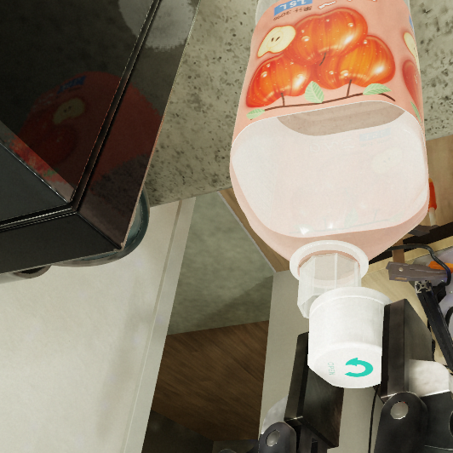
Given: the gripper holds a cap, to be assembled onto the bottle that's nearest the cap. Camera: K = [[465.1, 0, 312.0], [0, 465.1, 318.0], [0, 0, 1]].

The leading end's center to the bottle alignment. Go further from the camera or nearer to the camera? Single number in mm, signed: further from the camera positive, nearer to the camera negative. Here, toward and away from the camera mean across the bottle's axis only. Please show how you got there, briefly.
Leading end at (352, 313), bottle at (329, 308)
Gap along the axis ≈ 8.1 mm
Pushed straight on, it lands at (352, 294)
Its miss has a component of 14.7 px nearer to the camera
Scale that way ≈ 1.38 px/mm
Offset = 14.7 / 1.38 = 10.7 mm
Final answer: 10.7

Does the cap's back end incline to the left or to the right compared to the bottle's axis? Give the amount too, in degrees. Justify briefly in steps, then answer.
Leading end at (352, 313)
20 mm back along its center line: (351, 360)
If it were straight, that would be at (352, 364)
The difference has a component of 0.7 px to the left
At about 2.98 px/mm, that's 0.7 / 2.98 = 0.2 mm
Its back end leans asin(0.2 / 20) = 1° that way, so its leading end points to the right
Final answer: 1° left

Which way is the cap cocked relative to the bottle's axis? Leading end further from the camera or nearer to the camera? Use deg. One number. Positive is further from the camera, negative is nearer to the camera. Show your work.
If it were straight, the cap would be seen about 60° from end-on
It's seen about 53° from end-on
Its back end leans 60 - 53 = 7° nearer to the camera, so its leading end points further from the camera
Final answer: 7
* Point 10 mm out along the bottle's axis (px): (329, 331)
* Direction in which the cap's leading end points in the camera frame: [0.06, -0.80, 0.59]
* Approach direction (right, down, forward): [0.04, -0.87, 0.49]
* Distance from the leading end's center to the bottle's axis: 13.6 mm
